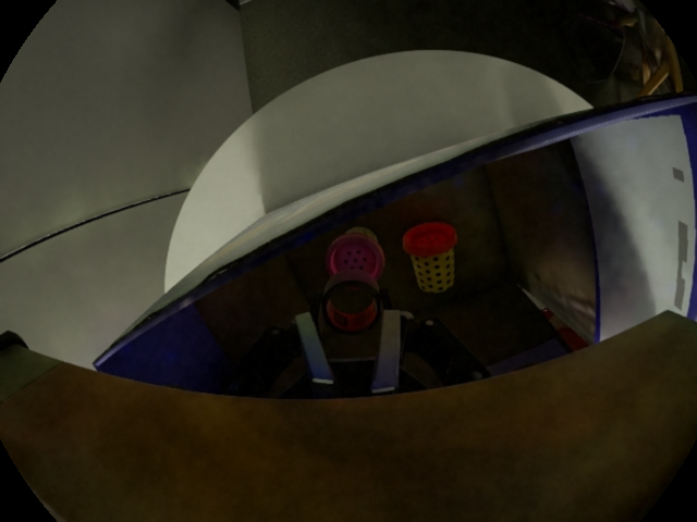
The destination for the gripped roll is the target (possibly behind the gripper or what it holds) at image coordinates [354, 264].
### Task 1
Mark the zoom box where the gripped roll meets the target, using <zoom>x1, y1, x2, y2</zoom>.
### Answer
<zoom>300, 190, 450, 340</zoom>
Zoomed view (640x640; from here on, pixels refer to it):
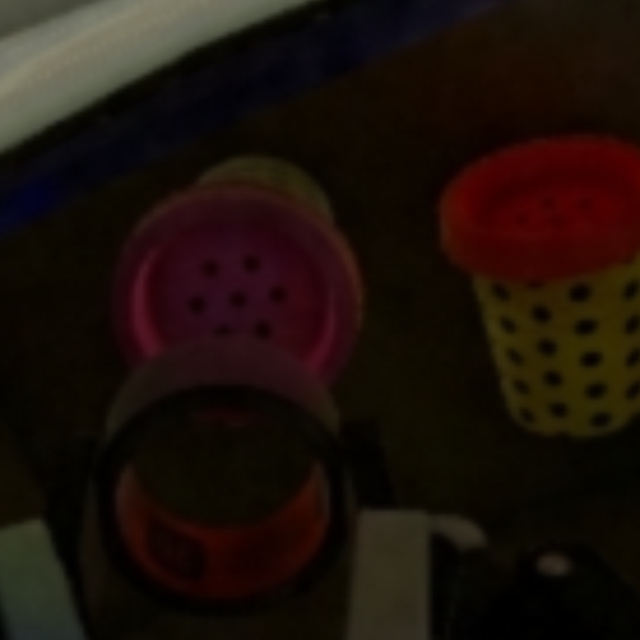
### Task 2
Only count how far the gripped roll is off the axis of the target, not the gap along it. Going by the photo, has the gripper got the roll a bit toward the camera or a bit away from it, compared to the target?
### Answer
A bit away from the camera, 20.0 mm.
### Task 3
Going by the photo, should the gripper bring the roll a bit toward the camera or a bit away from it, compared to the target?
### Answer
A bit toward the camera, 20.0 mm.
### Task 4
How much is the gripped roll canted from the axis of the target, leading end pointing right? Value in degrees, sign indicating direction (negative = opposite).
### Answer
-5
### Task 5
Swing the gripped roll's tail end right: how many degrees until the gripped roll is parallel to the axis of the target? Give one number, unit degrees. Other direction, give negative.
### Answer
-5
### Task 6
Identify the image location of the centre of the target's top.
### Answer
(232, 316)
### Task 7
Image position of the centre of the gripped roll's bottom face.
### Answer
(223, 446)
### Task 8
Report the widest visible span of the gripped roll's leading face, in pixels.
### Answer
236 px
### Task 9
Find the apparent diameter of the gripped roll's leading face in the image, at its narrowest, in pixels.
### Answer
214 px
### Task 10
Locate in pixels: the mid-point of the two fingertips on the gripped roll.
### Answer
(223, 463)
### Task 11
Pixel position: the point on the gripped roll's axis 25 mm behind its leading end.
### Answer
(223, 504)
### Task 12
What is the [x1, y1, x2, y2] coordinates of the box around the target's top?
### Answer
[110, 197, 357, 426]
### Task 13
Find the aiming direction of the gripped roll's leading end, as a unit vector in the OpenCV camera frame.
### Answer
[0.01, -0.29, 0.96]
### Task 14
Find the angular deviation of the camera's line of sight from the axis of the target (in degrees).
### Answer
23 deg
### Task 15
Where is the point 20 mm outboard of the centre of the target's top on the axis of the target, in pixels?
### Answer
(220, 358)
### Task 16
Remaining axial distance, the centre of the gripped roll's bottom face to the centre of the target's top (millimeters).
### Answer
16.1 mm
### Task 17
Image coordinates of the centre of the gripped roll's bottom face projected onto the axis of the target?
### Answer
(223, 349)
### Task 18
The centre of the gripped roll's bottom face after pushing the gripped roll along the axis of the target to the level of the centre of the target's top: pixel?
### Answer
(232, 408)
